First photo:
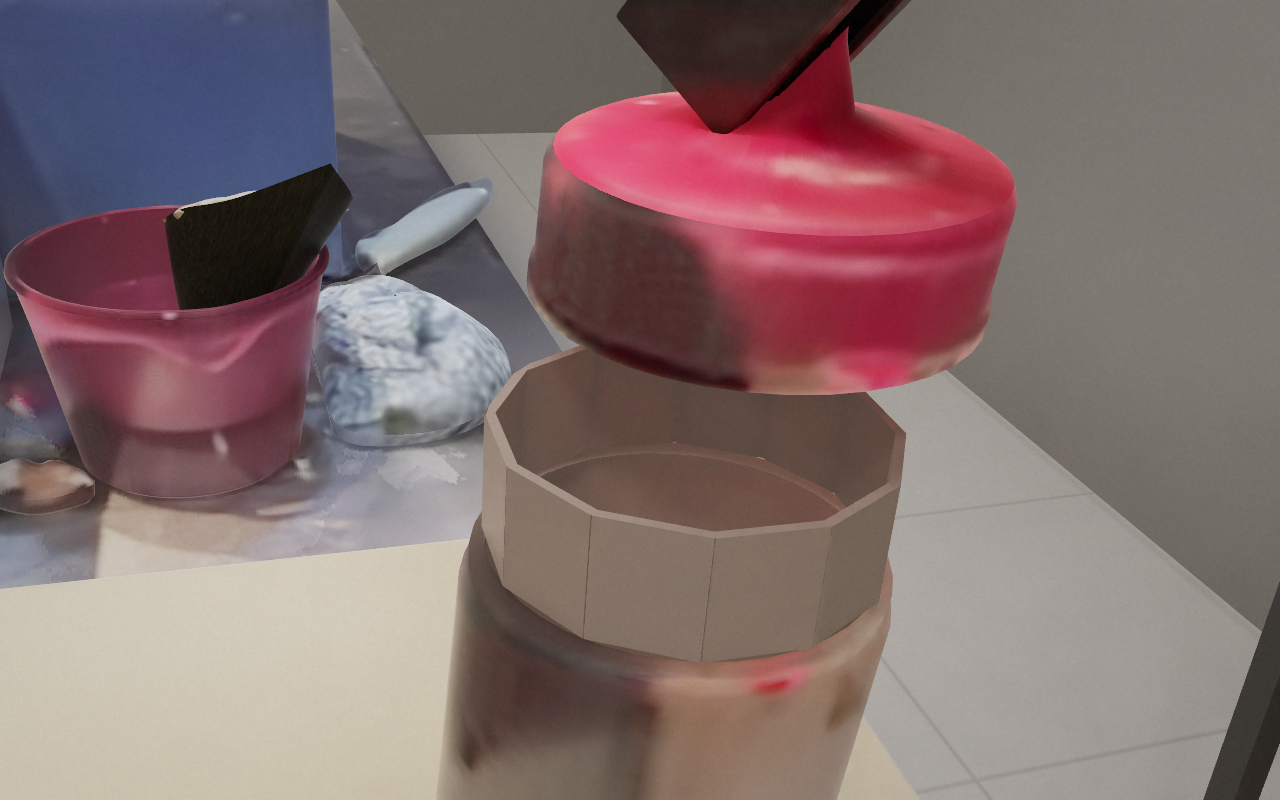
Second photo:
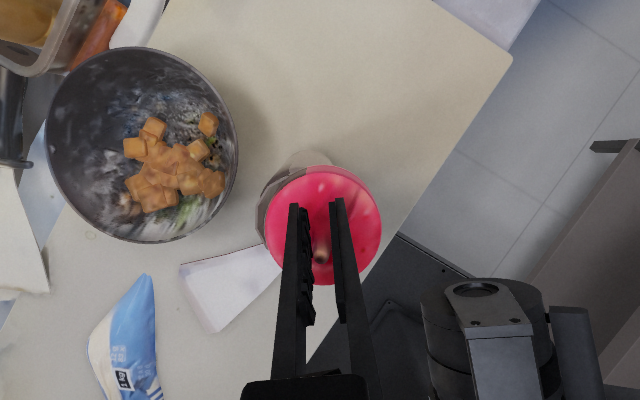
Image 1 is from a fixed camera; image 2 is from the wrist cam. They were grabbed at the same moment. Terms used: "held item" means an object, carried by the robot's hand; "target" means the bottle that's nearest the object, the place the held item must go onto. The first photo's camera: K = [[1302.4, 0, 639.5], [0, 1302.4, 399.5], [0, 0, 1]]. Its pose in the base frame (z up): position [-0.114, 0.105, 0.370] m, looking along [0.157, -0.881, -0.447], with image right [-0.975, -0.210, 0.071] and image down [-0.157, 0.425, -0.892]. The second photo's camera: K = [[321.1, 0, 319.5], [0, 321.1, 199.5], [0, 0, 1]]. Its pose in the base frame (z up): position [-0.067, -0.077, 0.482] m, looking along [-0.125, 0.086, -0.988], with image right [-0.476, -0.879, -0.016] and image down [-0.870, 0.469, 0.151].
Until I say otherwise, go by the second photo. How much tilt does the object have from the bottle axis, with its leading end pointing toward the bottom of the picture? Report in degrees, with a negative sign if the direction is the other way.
-0.3
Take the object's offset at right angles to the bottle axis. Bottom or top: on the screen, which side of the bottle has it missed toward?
top
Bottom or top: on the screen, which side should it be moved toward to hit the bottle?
bottom
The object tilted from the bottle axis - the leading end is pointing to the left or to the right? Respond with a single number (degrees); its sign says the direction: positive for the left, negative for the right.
-1.5
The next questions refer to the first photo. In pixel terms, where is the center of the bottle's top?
(698, 422)
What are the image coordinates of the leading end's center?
(755, 288)
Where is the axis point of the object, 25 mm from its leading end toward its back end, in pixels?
(775, 104)
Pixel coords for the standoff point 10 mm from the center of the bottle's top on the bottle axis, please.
(705, 352)
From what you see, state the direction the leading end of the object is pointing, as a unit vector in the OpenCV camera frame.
[-0.06, 0.88, 0.47]
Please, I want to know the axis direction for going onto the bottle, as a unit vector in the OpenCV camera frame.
[-0.07, 0.89, 0.45]
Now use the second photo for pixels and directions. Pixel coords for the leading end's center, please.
(323, 219)
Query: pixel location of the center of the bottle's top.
(299, 219)
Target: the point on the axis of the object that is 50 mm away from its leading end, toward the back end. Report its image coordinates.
(318, 246)
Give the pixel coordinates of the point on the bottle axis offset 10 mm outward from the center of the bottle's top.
(298, 223)
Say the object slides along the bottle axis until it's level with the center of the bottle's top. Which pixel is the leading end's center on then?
(323, 214)
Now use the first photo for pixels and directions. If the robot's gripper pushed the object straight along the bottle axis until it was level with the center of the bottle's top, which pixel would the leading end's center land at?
(744, 382)
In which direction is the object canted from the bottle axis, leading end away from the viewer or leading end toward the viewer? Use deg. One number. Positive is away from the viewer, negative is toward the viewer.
1.4
